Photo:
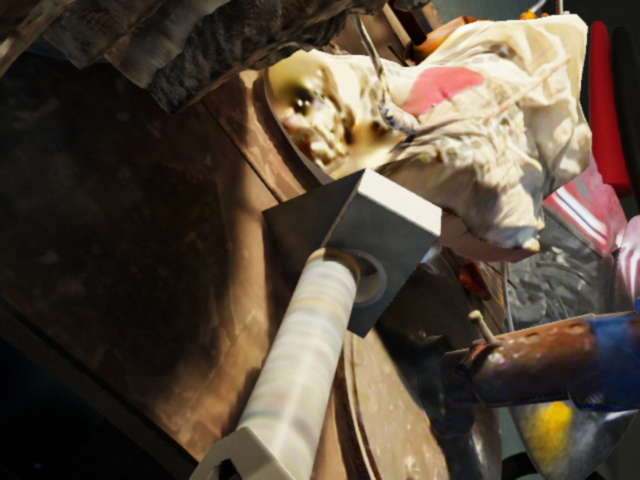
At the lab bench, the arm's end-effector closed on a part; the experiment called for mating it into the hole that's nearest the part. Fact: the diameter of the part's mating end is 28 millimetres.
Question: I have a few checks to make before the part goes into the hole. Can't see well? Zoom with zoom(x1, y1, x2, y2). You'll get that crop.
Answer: zoom(190, 180, 430, 420)
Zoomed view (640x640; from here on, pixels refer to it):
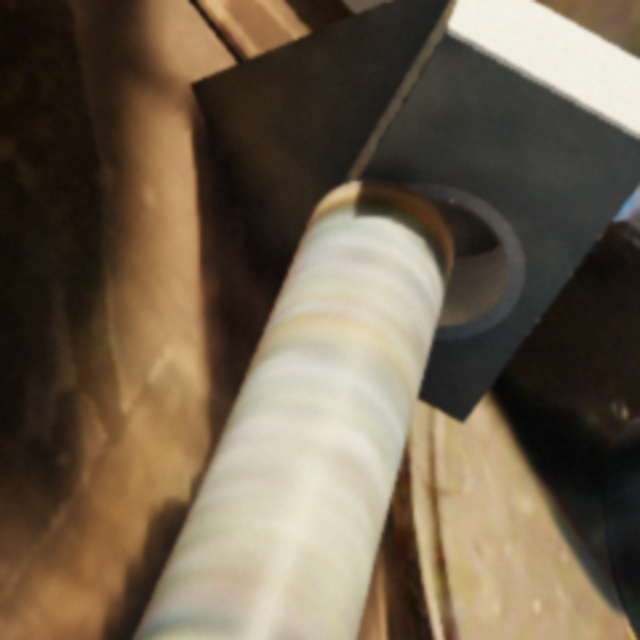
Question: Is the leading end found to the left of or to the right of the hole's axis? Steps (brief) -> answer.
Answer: Leading end at (381, 242), hole at (432, 263)
Gap along the axis ≈ 1.3 mm
Pushed straight in, it lands at (382, 238)
Its miss has a component of 55.6 px to the left
Scale that way ≈ 5.27 px/mm
Offset = 55.6 / 5.27 = 10.6 mm
=> left
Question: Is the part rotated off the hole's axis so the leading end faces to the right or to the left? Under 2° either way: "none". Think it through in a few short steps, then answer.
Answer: Leading end at (381, 242)
50 mm back along its center line: (325, 407)
If it were straight, that would be at (320, 406)
The difference has a component of 5.7 px to the right
At about 6.28 px/mm, that's 5.7 / 6.28 = 0.9 mm
Its back end leans asin(0.9 / 50) = 1° that way, so its leading end points to the left
=> none
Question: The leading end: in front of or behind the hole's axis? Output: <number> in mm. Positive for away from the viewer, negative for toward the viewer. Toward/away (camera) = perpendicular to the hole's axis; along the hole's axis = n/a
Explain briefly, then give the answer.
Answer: Leading end at (381, 242), hole at (432, 263)
Gap along the axis ≈ 1.3 mm
Pushed straight in, it lands at (382, 238)
Its miss has a component of 7.8 px toward the viewer
Scale that way ≈ 4.37 px/mm
Offset = 7.8 / 4.37 = 1.8 mm
=> -1.8
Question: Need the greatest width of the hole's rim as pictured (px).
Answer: 151 px
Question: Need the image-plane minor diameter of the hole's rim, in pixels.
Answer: 124 px
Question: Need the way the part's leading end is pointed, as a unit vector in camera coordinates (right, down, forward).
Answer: [0.20, -0.48, 0.86]
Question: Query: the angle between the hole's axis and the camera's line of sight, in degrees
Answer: 34°
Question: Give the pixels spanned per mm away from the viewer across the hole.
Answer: 4.4
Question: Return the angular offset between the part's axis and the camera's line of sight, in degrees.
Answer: 34°
